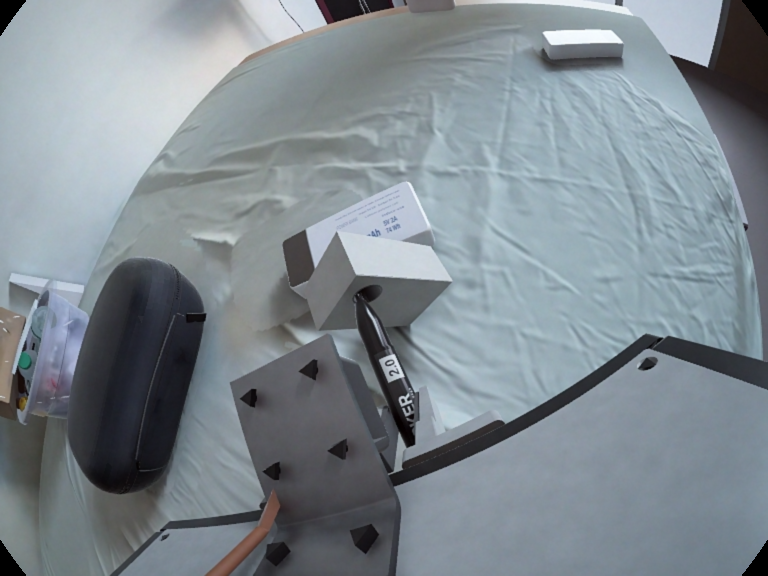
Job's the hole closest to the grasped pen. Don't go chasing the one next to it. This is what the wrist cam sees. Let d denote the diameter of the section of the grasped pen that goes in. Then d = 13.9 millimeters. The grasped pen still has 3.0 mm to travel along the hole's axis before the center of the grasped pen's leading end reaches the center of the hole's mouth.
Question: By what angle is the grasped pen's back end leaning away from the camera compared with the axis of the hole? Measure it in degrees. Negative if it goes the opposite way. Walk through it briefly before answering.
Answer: If it were straight, the grasped pen would be seen about 59° from end-on
It's seen about 62° from end-on
Its back end leans 62 - 59 = 3° away from the camera, so its leading end points toward the camera
Answer: 3
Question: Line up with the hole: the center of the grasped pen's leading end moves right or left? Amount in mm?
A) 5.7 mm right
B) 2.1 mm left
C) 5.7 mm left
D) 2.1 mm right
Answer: A
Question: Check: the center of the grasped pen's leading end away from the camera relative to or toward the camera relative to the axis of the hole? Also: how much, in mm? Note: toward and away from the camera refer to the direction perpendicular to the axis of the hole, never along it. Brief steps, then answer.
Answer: Leading end at (356, 293), hole at (367, 294)
Gap along the axis ≈ 3.0 mm
Pushed straight in, it lands at (354, 289)
Its miss has a component of 10.5 px toward the camera
Scale that way ≈ 0.88 px/mm
Offset = 10.5 / 0.88 = 11.9 mm
Answer: toward, 11.9 mm
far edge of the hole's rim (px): (370, 301)
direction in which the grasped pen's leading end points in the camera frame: [-0.38, -0.81, 0.45]
